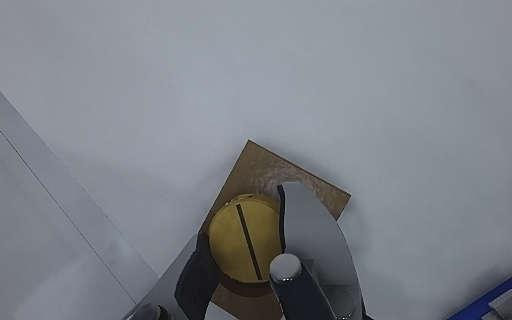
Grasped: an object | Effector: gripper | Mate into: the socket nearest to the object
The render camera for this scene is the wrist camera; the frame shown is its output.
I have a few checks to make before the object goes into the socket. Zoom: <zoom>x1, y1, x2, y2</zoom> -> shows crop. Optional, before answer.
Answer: <zoom>120, 40, 400, 320</zoom>
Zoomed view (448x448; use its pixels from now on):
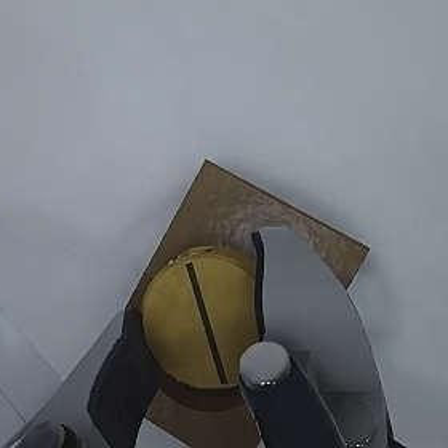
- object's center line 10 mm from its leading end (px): (209, 315)
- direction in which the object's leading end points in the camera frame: [0.12, -0.04, 0.99]
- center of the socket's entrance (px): (207, 346)
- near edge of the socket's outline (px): (228, 285)
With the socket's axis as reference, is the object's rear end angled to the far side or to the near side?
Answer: far side
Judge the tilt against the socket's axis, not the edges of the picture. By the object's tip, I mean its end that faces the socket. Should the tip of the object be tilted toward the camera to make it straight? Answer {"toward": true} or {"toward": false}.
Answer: {"toward": false}
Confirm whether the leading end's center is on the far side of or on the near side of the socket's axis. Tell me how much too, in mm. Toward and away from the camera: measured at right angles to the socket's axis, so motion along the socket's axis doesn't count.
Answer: 17.7 mm to the near side
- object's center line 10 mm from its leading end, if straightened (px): (210, 314)
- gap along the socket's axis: 8.7 mm
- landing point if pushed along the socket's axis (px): (216, 297)
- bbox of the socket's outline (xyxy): [144, 281, 272, 412]
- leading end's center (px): (213, 304)
